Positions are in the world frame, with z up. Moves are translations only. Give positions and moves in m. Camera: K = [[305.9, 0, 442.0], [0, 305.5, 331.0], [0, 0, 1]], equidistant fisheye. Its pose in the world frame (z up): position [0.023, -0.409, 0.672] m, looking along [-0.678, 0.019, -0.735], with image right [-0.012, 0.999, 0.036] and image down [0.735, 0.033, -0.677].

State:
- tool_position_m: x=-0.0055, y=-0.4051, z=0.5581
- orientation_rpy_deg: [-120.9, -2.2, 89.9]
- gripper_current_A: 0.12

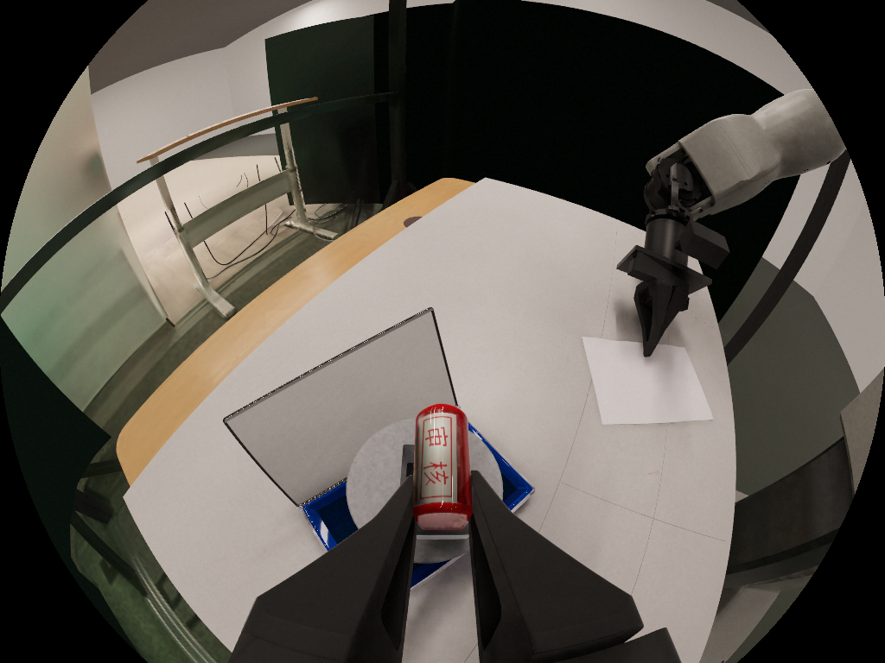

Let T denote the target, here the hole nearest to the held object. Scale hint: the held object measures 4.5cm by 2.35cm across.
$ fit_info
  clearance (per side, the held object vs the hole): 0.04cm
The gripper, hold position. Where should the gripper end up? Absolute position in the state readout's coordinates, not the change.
x=-0.0055, y=-0.4051, z=0.5581
